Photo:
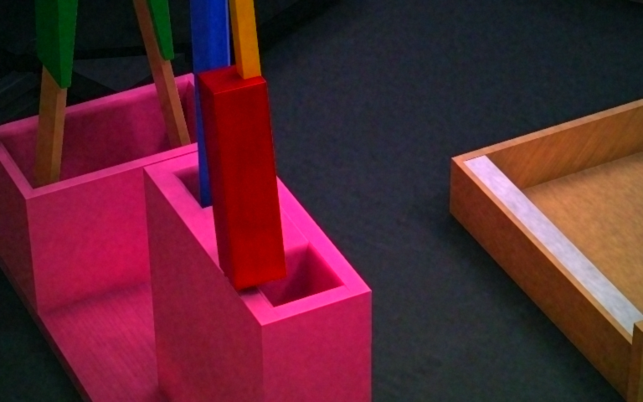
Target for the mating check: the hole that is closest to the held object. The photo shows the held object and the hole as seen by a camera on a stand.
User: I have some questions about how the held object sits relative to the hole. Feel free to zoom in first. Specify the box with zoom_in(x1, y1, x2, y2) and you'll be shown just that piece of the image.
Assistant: zoom_in(100, 50, 440, 390)
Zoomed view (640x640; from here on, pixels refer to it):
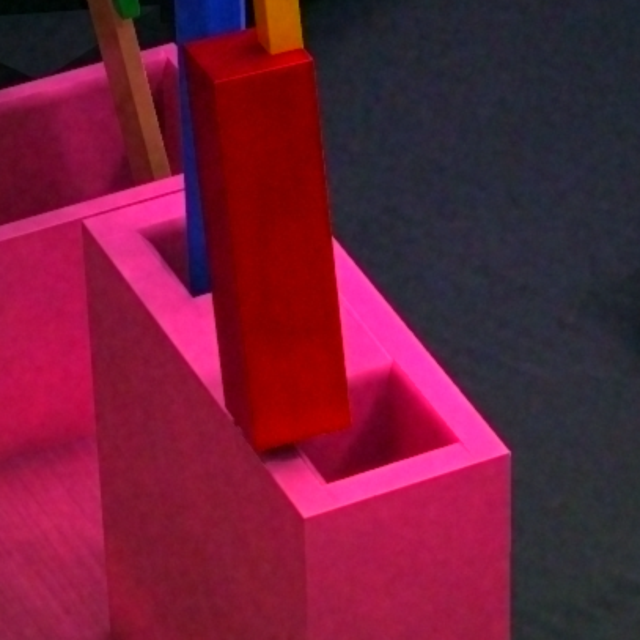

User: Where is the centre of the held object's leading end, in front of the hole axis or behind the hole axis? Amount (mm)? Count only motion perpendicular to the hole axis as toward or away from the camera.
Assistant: in front, 2.7 mm

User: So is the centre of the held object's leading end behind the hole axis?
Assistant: no

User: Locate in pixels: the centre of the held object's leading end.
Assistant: (288, 417)

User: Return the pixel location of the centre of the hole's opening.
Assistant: (358, 420)

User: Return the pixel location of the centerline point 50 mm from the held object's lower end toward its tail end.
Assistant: (254, 114)

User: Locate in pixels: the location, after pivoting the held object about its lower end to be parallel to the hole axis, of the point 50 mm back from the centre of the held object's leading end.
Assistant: (277, 139)

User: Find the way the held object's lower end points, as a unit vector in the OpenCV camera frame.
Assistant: [0.08, 0.88, 0.47]

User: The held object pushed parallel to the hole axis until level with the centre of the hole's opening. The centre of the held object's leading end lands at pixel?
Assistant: (288, 434)

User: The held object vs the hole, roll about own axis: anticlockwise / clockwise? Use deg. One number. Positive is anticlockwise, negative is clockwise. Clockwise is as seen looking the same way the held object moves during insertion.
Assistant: -5.3

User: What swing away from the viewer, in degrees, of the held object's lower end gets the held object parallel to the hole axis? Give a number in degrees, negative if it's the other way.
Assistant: +8.6

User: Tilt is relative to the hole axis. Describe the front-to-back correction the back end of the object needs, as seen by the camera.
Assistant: Leaning toward the camera

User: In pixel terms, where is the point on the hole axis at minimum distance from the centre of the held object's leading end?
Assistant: (357, 404)
